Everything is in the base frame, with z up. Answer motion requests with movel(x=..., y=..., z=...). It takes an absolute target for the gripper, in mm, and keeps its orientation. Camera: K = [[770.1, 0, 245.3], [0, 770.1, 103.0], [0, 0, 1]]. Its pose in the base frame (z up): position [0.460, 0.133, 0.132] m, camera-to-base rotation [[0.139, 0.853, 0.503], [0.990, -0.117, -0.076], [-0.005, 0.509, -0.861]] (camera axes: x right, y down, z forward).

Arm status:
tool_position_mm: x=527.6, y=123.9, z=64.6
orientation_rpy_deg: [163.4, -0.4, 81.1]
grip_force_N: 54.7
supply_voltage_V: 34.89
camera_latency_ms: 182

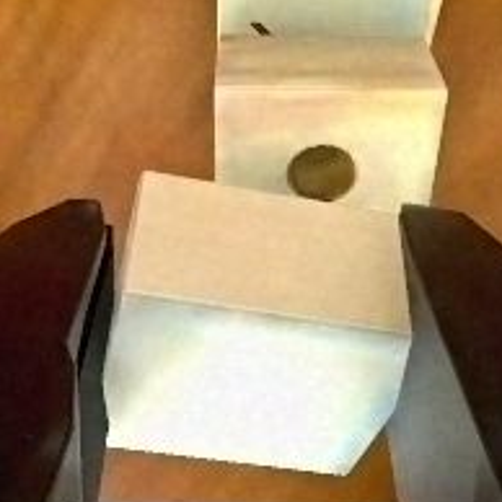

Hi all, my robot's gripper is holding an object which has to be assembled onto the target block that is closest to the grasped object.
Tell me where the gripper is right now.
x=527.6, y=123.9, z=64.6
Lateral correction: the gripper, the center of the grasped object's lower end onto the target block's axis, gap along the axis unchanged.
movel(x=528.3, y=133.9, z=64.6)
